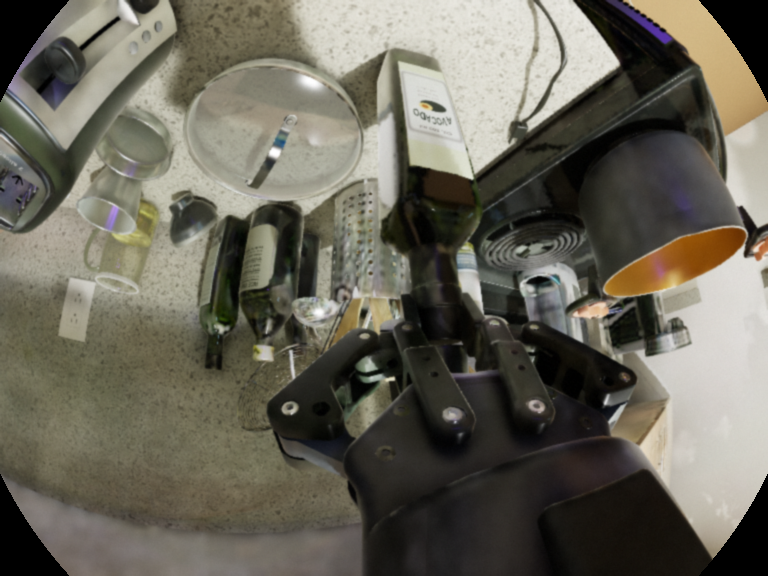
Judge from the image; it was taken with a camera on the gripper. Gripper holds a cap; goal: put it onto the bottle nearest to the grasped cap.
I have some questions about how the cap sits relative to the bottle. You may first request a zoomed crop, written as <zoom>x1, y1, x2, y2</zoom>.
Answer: <zoom>390, 290, 490, 390</zoom>
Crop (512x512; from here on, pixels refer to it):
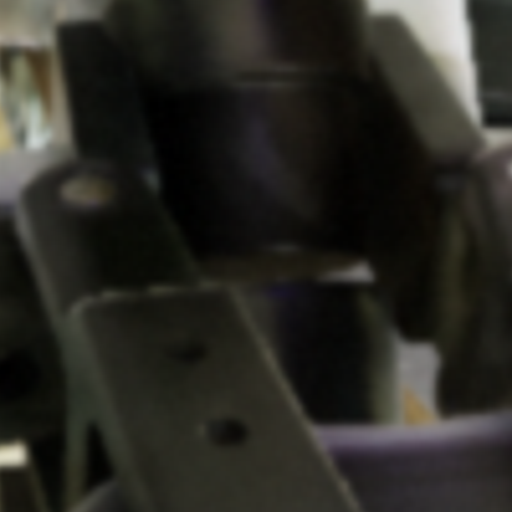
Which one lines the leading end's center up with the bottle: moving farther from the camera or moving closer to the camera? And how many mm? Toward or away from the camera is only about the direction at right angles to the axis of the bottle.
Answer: Hard to tell from this view: probably between 2.0 mm closer and 14.0 mm farther. A closer look or another angle would help.
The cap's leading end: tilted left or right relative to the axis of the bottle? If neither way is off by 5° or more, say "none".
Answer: none
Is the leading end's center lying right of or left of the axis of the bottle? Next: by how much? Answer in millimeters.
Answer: 0.2 mm left
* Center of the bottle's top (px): (253, 271)
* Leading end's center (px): (253, 299)
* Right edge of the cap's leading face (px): (393, 288)
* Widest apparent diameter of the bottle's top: 228 px
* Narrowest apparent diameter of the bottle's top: 34 px
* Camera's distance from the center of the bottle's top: 16.2 cm
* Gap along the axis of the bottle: 3.3 mm
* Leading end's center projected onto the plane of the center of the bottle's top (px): (251, 268)
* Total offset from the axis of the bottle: 1.6 mm
